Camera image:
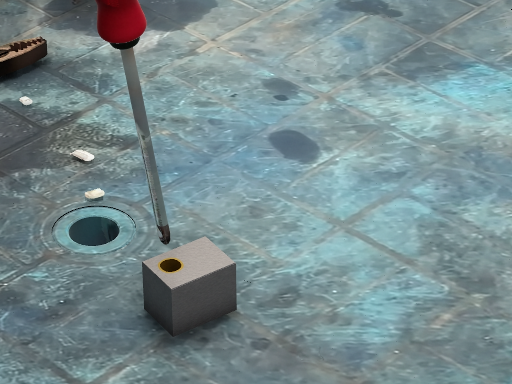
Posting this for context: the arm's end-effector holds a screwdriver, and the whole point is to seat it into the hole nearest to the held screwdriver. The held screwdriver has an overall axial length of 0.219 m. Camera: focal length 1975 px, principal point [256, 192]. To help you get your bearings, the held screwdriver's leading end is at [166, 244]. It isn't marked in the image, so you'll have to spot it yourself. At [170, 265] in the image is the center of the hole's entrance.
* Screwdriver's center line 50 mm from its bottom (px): [149, 163]
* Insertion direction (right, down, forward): [0.00, 0.82, 0.58]
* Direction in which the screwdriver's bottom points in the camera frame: [0.13, 0.77, 0.62]
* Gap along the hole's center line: 14.9 mm
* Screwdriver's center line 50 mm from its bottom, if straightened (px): [162, 158]
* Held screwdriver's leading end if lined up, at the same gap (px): [169, 240]
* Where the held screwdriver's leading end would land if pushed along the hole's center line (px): [167, 268]
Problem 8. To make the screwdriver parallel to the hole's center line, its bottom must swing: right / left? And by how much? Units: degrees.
Left, 7 degrees
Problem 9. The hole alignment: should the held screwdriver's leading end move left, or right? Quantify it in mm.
Right, 1.8 mm
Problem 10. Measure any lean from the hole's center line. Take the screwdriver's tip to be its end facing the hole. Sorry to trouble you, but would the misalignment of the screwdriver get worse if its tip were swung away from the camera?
Yes
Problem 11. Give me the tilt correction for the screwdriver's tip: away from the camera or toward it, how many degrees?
Toward the camera, 3°
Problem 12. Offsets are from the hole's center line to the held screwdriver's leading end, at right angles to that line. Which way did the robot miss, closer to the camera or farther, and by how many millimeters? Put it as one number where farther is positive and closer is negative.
-2.5 mm
